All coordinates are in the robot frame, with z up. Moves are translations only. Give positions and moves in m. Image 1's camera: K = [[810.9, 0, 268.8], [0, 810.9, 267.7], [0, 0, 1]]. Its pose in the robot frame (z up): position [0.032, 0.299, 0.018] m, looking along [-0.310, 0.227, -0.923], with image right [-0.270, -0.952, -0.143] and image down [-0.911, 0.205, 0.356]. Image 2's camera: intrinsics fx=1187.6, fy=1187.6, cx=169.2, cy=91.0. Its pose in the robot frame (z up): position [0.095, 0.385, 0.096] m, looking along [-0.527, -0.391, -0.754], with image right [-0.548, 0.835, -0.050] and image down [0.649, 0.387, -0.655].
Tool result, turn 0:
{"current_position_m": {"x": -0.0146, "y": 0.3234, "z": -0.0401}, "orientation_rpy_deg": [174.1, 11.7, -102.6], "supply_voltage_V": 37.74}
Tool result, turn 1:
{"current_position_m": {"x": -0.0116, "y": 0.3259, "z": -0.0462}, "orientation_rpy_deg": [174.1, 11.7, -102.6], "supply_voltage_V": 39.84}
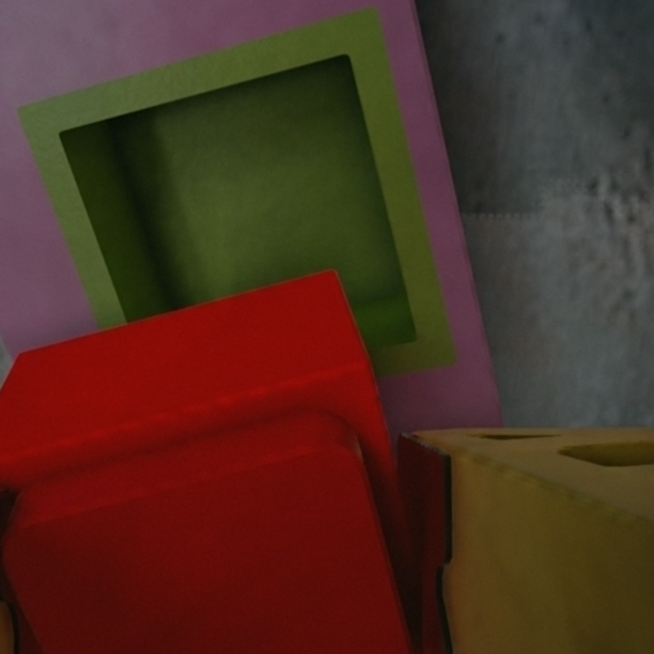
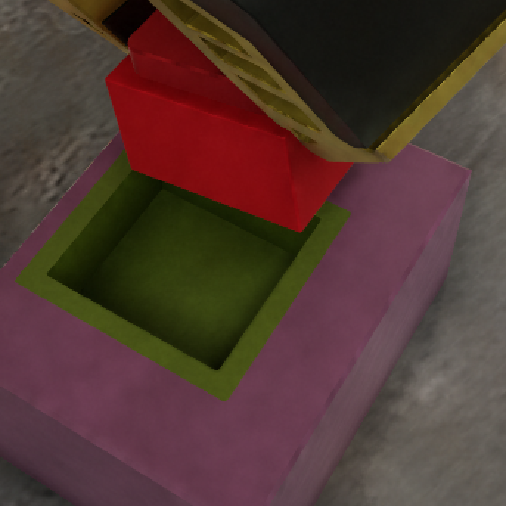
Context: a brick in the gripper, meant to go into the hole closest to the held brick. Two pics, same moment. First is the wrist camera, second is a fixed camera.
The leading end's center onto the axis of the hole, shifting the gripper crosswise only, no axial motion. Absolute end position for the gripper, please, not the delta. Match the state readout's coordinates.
{"x": 0.0056, "y": 0.3211, "z": -0.0462}
